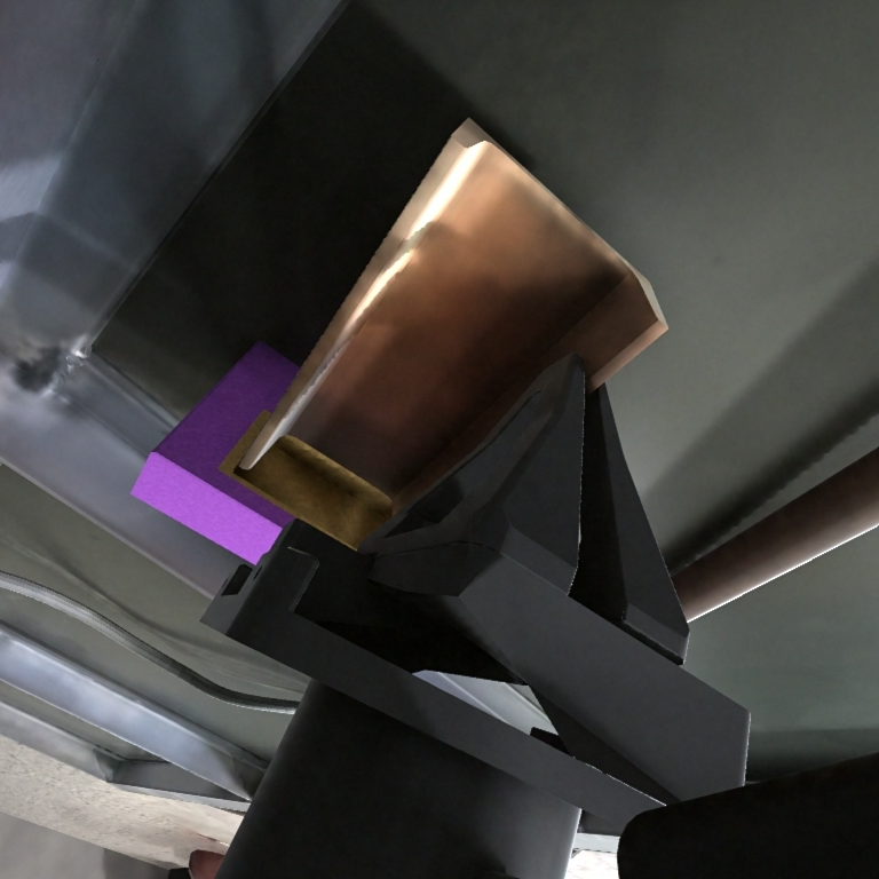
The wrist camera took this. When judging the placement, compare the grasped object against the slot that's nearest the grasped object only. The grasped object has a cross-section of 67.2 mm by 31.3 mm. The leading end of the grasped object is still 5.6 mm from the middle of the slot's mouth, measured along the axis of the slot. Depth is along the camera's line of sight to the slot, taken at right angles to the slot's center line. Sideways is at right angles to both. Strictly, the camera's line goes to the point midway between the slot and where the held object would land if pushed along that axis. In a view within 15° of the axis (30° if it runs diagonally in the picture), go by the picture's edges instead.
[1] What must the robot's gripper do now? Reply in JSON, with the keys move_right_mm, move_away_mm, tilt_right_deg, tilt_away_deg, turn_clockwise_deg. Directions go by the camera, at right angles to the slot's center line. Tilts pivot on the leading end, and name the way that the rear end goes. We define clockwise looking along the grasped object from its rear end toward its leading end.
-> {"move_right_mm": 0.2, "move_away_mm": 0.2, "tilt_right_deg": 2, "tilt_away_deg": -2, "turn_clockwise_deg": 1}

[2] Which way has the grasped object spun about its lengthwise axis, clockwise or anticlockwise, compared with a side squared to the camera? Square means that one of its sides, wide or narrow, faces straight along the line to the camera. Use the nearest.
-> anticlockwise
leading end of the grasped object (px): (333, 484)
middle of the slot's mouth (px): (327, 491)
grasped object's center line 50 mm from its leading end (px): (400, 407)
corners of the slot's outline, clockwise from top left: (271, 418), (404, 507), (384, 566), (231, 471)
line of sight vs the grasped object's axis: 43 degrees
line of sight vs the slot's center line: 40 degrees
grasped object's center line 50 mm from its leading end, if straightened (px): (403, 413)
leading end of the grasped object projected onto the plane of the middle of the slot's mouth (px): (326, 491)
